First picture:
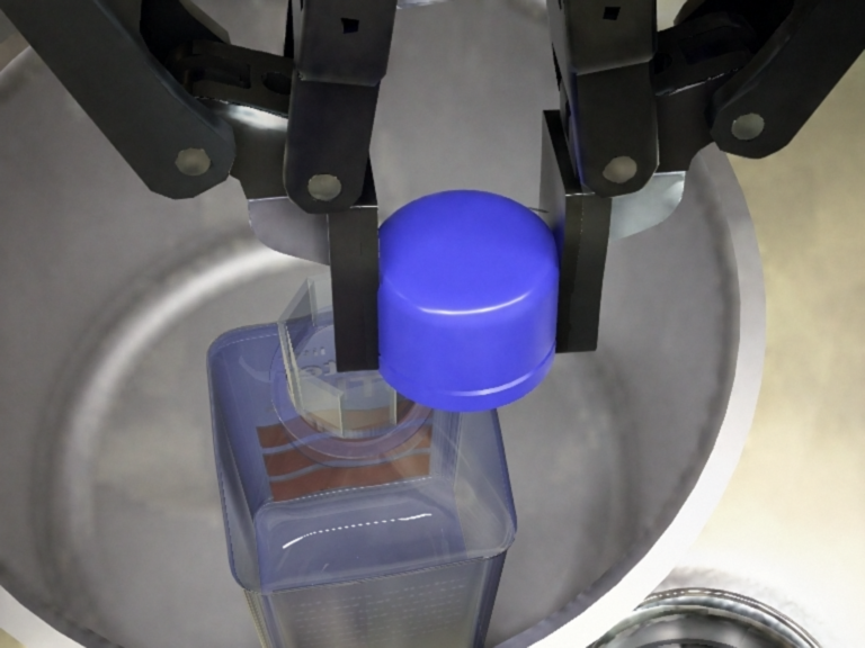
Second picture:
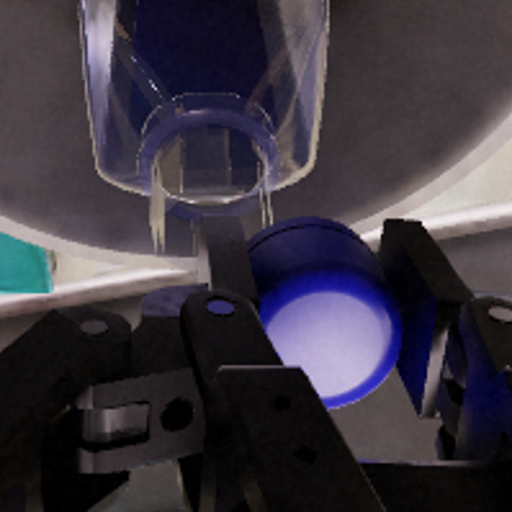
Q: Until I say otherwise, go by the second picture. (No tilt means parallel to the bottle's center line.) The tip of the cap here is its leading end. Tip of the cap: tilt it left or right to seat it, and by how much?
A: Right by 3°

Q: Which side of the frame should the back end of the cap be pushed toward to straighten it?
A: Left

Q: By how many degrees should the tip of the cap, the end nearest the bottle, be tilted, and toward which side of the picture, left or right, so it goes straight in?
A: 3° to the right

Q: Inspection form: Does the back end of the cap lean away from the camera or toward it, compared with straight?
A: The back end leans 18° toward the camera.

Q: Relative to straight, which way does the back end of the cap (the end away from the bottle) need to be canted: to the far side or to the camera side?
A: Far side

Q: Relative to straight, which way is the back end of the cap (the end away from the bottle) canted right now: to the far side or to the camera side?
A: Camera side

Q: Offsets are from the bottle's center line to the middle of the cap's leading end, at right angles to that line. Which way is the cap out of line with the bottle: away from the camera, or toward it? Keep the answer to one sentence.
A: It is out of line away from the camera.

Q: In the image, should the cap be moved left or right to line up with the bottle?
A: Left

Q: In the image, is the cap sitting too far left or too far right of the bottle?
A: Right

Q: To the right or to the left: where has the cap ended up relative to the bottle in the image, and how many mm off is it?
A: To the right, 17.1 mm
